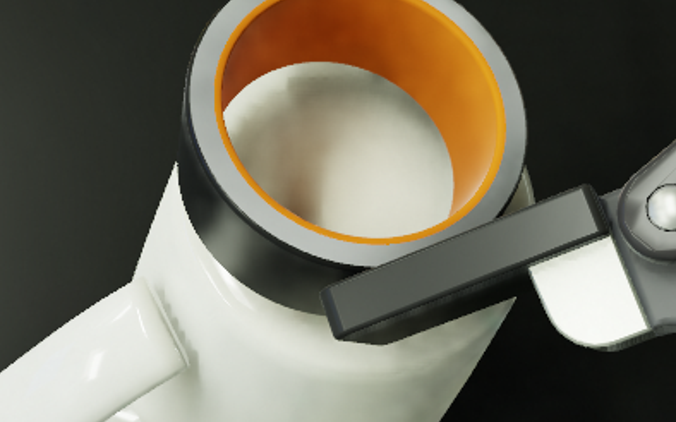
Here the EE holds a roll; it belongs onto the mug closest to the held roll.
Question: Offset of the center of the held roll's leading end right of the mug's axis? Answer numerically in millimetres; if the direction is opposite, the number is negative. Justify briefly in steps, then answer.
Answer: Lower end at [334, 171], mug at [368, 191]
Gap along the axis ≈ 9.2 mm
Pushed straight on, it lands at [324, 195]
Its miss has a component of 37.8 px left
Scale that way ≈ 6.25 px/mm
Offset = 37.8 / 6.25 = 6.0 mm
Final answer: -6.0
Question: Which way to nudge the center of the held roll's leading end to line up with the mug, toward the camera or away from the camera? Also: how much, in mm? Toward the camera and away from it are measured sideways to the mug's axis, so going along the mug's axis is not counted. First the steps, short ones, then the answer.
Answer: Lower end at [334, 171], mug at [368, 191]
Gap along the axis ≈ 9.2 mm
Pushed straight on, it lands at [324, 195]
Its miss has a component of 21.6 px toward the camera
Scale that way ≈ 5.58 px/mm
Offset = 21.6 / 5.58 = 3.9 mm
Final answer: away, 3.9 mm
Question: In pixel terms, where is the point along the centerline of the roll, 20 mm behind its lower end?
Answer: [361, 109]
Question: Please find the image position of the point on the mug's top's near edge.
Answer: [299, 338]
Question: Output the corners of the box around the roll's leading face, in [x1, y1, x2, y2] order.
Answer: [177, 38, 479, 318]
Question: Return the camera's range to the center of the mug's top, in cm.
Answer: 17.0 cm
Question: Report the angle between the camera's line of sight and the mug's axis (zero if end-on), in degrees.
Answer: 27 deg
